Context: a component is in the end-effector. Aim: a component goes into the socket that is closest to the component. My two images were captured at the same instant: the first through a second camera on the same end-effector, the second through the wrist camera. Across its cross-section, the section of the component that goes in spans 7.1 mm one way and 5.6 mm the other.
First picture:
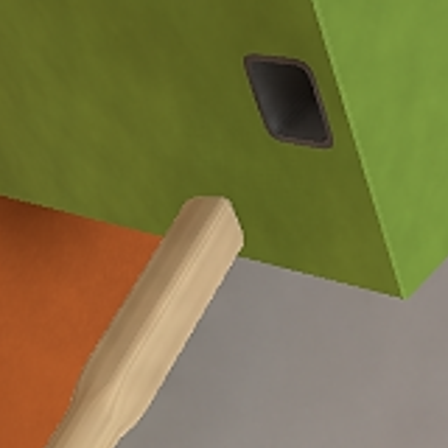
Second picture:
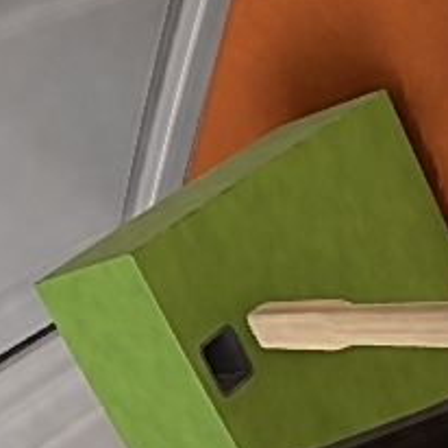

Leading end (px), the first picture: (218, 216)
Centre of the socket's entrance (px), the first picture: (288, 101)
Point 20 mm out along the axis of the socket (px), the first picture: (170, 215)
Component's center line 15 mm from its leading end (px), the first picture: (161, 311)
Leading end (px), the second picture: (263, 325)
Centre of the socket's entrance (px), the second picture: (227, 360)
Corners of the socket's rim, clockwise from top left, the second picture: (200, 349), (229, 326), (253, 371), (225, 395)
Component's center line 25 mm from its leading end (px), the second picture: (332, 324)
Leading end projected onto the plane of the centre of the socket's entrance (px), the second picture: (217, 333)
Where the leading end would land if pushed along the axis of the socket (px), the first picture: (295, 141)
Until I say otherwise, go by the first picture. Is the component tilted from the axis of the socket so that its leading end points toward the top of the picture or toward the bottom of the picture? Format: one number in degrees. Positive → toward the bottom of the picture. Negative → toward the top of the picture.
-11.3
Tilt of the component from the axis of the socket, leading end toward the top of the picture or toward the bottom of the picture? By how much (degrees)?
11.3° up
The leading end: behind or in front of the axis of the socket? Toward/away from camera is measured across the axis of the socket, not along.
Behind
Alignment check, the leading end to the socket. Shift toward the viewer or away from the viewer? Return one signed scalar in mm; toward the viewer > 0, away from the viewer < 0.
+4
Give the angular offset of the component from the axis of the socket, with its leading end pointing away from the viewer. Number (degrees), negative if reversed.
+11.5
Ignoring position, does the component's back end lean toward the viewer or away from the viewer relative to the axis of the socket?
Toward
